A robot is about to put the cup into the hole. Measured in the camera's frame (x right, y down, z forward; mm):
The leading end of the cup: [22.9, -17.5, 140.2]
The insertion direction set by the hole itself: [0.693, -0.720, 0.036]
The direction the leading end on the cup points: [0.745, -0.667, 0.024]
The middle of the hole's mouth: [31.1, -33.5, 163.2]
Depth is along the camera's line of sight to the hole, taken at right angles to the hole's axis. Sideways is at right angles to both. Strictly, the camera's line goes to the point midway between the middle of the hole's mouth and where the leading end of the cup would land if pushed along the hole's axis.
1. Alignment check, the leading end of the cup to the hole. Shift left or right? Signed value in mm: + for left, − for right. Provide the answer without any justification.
5.5
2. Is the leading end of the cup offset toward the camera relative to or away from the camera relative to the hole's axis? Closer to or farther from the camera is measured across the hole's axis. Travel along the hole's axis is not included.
toward
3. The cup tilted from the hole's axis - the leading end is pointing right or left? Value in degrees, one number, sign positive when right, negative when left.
4.2
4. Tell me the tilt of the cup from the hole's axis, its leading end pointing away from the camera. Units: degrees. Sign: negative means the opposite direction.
-0.6
